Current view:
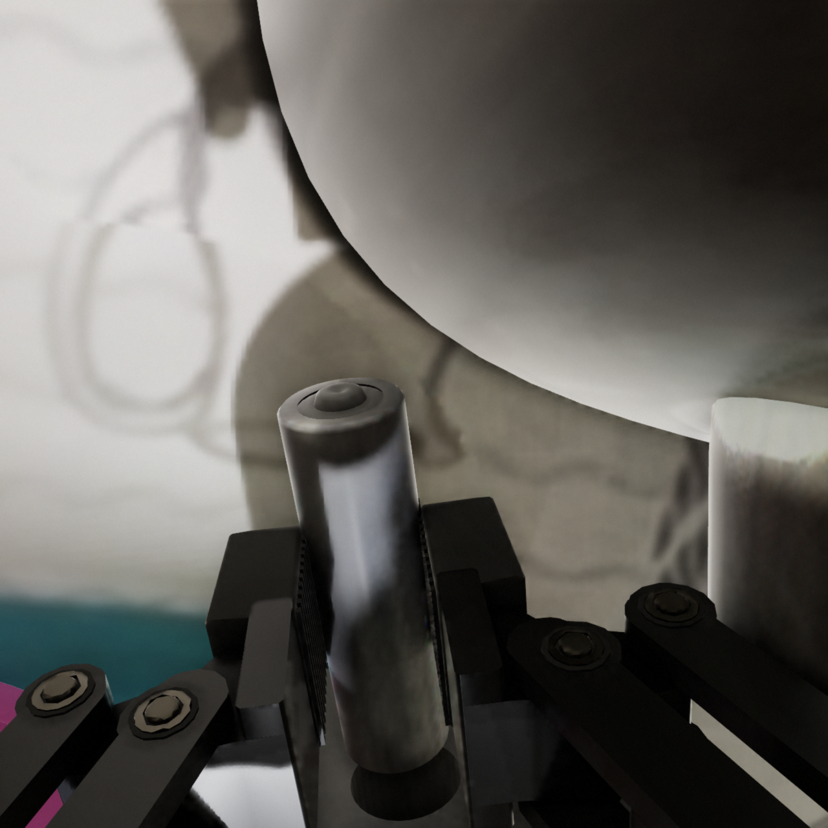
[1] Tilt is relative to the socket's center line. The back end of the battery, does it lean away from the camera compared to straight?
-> No
